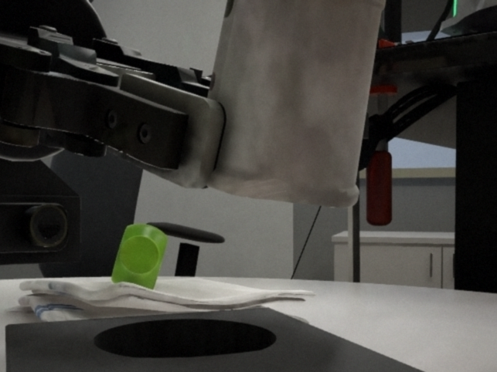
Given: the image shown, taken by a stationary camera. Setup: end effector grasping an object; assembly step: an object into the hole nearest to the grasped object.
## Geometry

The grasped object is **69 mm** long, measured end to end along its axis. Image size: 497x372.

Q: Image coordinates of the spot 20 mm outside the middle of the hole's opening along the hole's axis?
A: (184, 256)
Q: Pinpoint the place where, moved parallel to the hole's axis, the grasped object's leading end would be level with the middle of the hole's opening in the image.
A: (271, 327)
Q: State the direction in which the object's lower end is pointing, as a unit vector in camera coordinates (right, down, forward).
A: [-0.17, 0.95, 0.25]
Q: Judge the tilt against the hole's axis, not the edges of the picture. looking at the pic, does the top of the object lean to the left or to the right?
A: right
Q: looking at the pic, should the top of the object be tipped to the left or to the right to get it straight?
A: left
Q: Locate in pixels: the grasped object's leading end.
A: (271, 188)
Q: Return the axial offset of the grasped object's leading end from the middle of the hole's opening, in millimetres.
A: 37.1 mm
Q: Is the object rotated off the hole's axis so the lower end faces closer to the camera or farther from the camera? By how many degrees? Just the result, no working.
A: Farther, 12.3°
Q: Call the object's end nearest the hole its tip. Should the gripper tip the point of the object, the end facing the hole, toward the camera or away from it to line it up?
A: Toward the camera
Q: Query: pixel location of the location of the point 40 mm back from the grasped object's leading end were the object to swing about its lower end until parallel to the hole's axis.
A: (271, 35)
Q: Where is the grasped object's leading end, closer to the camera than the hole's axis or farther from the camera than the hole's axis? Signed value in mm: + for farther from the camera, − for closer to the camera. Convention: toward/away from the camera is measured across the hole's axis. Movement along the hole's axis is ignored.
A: 11.1
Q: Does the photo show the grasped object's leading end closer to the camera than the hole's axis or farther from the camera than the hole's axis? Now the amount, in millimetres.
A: Farther, 11.1 mm
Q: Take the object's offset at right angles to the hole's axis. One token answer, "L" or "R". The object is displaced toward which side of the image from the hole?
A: R
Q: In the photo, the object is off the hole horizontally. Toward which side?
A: The right side
